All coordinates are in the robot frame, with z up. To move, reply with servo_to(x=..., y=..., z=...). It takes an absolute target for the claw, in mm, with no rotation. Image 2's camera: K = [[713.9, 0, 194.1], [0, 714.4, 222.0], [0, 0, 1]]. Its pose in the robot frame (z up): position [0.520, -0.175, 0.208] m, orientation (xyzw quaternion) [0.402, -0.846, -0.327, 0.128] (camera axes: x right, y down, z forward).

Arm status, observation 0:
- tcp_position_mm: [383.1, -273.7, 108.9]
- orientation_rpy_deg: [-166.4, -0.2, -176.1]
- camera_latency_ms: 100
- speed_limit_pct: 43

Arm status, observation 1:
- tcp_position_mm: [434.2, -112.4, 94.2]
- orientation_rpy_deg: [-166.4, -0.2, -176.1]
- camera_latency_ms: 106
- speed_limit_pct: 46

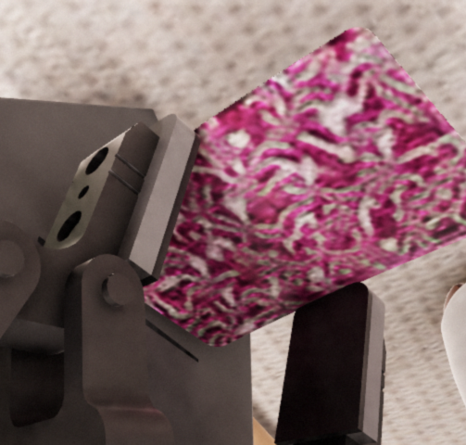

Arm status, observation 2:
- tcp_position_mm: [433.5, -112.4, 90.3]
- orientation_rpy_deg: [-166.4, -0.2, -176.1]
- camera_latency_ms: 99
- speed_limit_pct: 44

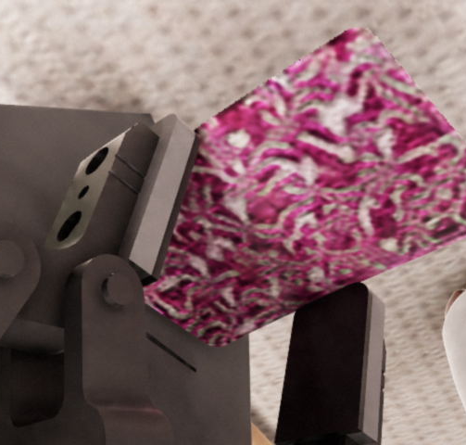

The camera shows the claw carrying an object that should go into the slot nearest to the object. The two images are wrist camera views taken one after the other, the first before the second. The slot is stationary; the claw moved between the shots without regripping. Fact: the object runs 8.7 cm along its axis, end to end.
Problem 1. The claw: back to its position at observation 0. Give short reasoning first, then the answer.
Now at [433.5, -112.4, 90.3]
Move by [-50.4, -161.3, 18.6]
x: 433.5 - 50.4 = 383.1
y: -112.4 - 161.3 = -273.7
z: 90.3 + 18.6 = 108.9
Answer: servo_to(x=383.1, y=-273.7, z=108.9)
